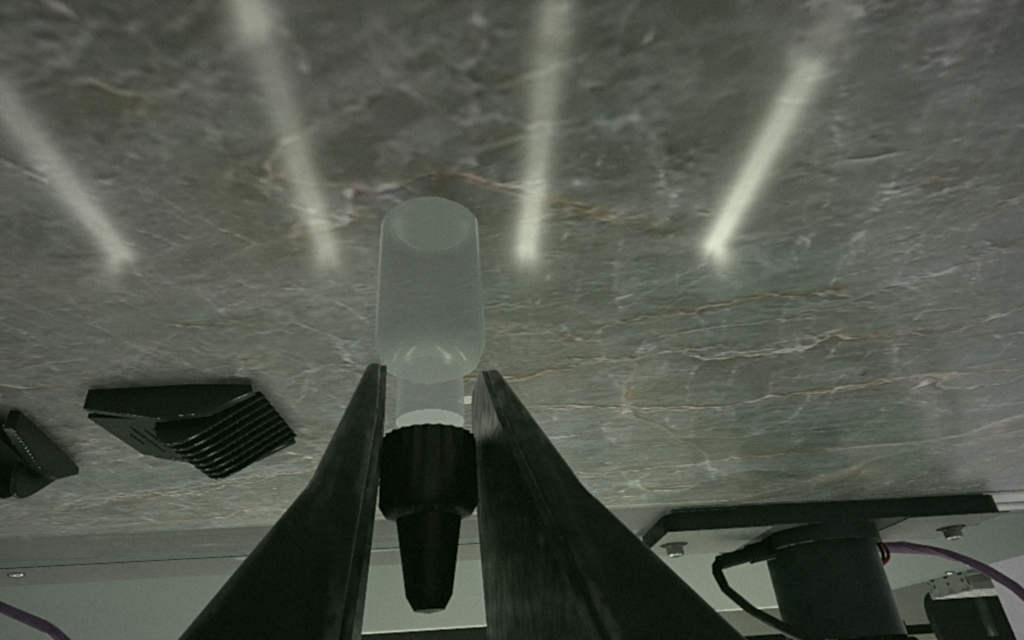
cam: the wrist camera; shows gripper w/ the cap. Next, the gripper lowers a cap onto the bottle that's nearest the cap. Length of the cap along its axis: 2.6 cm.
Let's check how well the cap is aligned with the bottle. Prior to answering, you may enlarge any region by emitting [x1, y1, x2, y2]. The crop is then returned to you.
[220, 310, 550, 640]
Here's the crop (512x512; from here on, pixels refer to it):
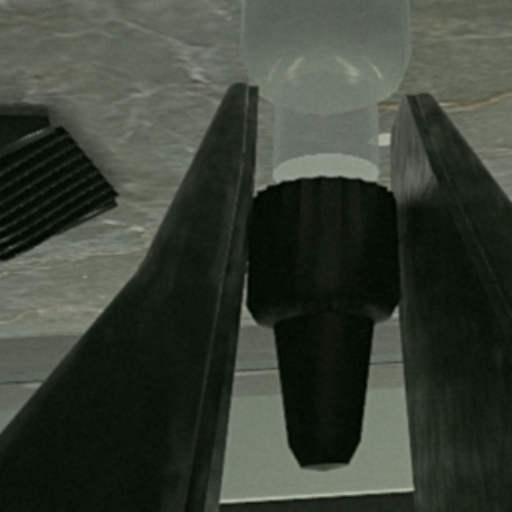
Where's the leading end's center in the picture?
(323, 201)
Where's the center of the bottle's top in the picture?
(326, 174)
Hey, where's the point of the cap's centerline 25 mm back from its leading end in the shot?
(324, 461)
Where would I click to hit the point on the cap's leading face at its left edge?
(249, 203)
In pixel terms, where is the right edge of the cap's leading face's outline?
(396, 199)
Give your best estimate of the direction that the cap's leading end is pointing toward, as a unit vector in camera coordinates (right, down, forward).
[-0.07, -0.87, 0.49]
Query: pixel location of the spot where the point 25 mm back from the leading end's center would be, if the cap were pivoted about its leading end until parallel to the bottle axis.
(322, 460)
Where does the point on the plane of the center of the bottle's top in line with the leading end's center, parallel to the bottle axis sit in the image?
(324, 163)
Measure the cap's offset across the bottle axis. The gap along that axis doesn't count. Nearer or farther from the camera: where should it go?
farther
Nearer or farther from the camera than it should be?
nearer
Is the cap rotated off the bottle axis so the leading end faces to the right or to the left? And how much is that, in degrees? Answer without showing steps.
0°
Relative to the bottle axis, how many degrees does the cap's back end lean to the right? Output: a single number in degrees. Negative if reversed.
0
